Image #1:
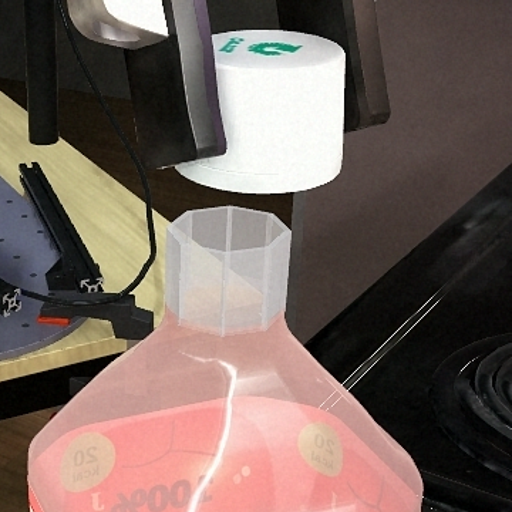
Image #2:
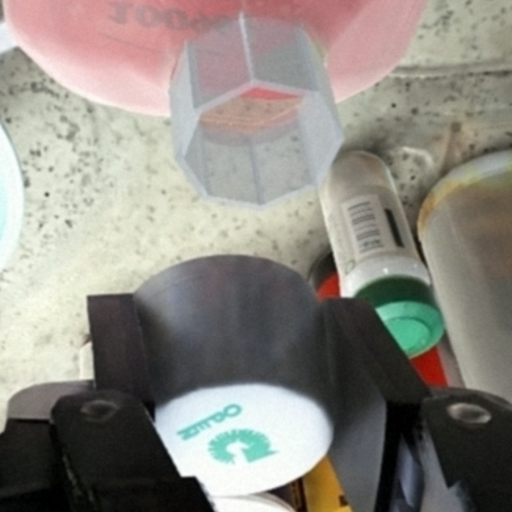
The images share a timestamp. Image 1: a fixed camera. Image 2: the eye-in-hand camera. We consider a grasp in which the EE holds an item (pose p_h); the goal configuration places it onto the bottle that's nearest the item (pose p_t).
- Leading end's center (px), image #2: [218, 324]
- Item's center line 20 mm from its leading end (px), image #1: [263, 65]
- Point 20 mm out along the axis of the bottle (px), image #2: [272, 231]
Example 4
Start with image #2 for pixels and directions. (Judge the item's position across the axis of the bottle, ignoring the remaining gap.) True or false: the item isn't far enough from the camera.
False
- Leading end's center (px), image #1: [255, 164]
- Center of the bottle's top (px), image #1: [227, 229]
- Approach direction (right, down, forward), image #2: [0.03, -0.72, 0.69]
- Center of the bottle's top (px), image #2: [258, 149]
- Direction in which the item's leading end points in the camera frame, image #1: [0.04, 0.87, 0.49]
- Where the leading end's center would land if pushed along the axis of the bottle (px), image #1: [249, 265]
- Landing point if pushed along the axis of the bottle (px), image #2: [208, 231]
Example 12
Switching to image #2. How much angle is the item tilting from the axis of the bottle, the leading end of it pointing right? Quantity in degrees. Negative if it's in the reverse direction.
-1
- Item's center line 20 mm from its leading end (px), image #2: [231, 424]
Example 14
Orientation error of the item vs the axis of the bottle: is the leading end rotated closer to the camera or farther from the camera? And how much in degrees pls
Closer, 1°
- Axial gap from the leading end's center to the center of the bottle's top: 22.5 mm
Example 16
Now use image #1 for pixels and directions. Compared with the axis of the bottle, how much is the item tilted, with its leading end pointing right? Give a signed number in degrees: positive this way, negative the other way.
-1
